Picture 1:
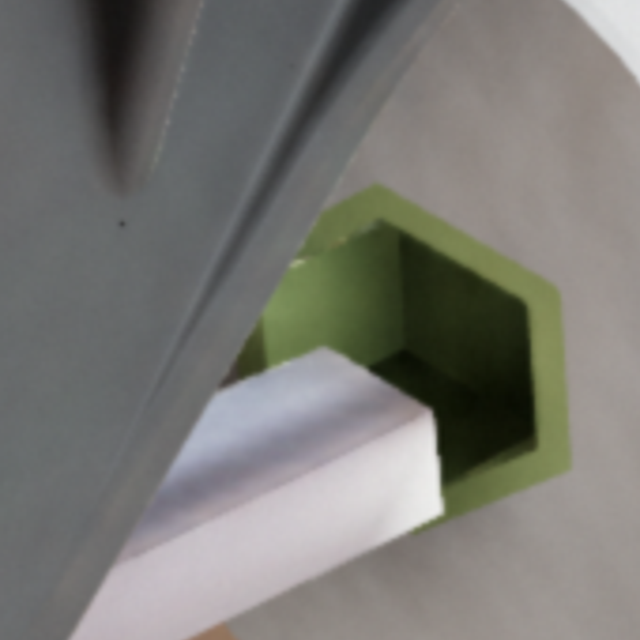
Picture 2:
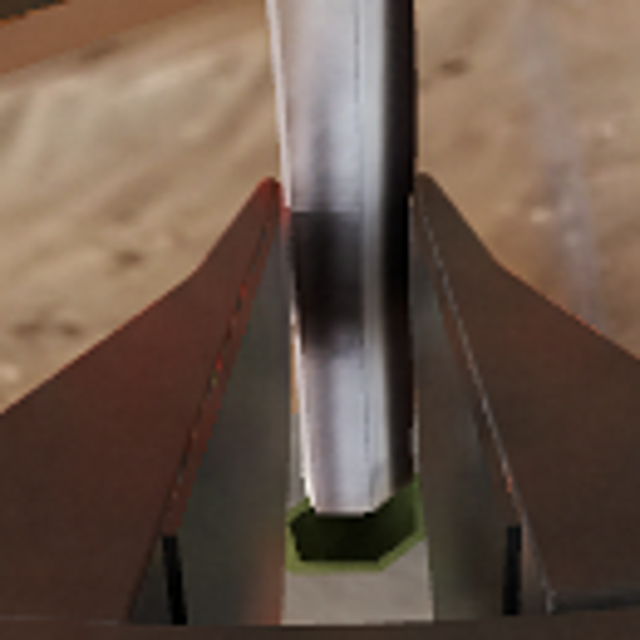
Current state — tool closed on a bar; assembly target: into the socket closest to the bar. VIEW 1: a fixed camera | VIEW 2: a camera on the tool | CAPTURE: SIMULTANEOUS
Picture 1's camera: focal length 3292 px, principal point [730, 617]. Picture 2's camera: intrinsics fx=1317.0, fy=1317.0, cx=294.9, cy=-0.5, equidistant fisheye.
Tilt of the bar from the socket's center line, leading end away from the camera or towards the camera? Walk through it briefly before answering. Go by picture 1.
If it were straight, the bar would be seen about 50° from end-on
It's seen about 47° from end-on
Its tail end leans 50 - 47 = 3° towards the camera, so its leading end points away from the camera
So: away
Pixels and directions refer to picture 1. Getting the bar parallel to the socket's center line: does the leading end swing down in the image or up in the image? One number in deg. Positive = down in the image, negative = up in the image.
-2
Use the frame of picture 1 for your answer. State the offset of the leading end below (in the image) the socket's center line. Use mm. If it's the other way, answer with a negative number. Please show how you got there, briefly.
Leading end at [348, 442], socket at [395, 363]
Gap along the axis ≈ 2.8 mm
Pushed straight in, it lands at [387, 421]
Its miss has a component of 48.6 px down in the image
Scale that way ≈ 20.83 px/mm
Offset = 48.6 / 20.83 = 2.3 mm
So: +2.3
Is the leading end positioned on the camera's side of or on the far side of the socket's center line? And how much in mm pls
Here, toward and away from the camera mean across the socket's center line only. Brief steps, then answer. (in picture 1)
Picture 1: leading end at [348, 442], socket at [395, 363]
Picture 2: leading end at [359, 488], socket at [359, 521]
Let g be the gap along the axis, d the offset away from picture 1's camera, and s the offset downward in picture 1
s ≈ 2.3 mm
In picture 1 it looks 3.7 mm out along the axis: 0.75 g + 0.66 d - 0.01 s = 3.7
In picture 2 it looks 0.1 mm across the axis (right is positive): 0.7 d - 0.71 s = 0.1
Solving: g = 2.8 mm, d = 2.5 mm
So: far side, 2.5 mm
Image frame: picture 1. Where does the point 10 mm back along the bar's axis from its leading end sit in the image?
[202, 507]
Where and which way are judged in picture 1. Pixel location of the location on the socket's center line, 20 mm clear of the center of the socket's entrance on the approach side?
[88, 518]
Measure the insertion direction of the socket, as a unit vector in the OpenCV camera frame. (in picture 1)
[0.60, -0.39, 0.70]
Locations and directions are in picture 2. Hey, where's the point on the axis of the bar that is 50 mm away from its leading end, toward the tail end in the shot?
[344, 169]
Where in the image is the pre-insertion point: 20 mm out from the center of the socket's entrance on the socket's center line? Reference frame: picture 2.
[355, 405]
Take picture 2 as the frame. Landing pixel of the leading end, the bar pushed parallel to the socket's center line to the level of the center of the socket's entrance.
[359, 503]
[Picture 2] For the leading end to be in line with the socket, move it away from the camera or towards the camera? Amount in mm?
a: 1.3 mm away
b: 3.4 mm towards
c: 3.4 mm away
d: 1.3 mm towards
b
